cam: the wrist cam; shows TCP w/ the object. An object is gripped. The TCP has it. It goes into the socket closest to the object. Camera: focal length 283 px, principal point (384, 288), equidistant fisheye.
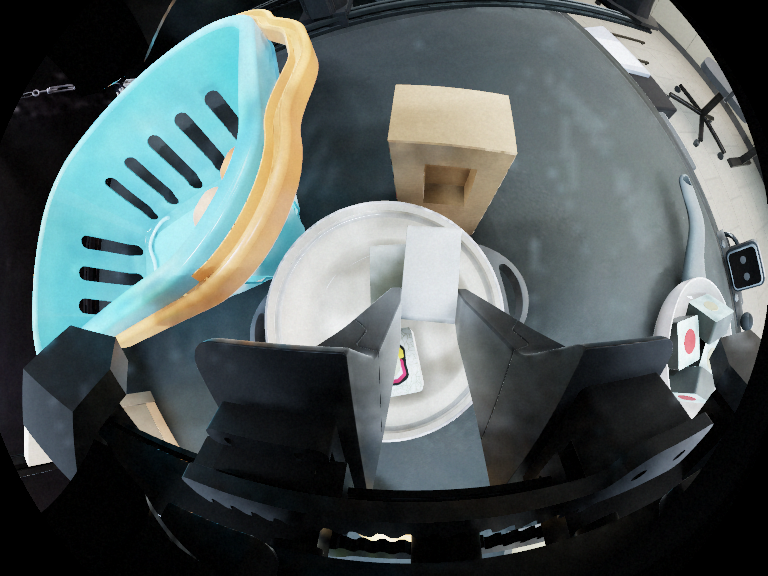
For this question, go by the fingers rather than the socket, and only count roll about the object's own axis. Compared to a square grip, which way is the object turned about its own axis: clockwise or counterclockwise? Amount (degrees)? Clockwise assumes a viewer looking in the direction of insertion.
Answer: 9° counterclockwise
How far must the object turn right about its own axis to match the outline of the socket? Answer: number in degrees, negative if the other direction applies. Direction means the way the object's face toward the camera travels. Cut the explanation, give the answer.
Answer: 6
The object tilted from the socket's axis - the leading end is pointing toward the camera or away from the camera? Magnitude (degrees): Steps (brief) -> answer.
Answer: If it were straight, the object would be seen about 71° from end-on
It's seen about 77° from end-on
Its back end leans 77 - 71 = 6° away from the camera, so its leading end points toward the camera
Answer: 6° toward
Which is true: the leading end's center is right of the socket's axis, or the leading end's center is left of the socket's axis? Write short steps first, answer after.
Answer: Leading end at (436, 236), socket at (447, 187)
Gap along the axis ≈ 25.0 mm
Pushed straight in, it lands at (439, 187)
Its miss has a component of 8.1 px left
Scale that way ≈ 2.11 px/mm
Offset = 8.1 / 2.11 = 3.8 mm
Answer: left
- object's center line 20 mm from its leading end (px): (432, 281)
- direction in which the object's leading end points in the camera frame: [0.09, -1.00, 0.03]
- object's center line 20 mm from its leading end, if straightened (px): (432, 280)
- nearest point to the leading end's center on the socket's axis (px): (444, 237)
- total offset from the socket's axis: 3.8 mm
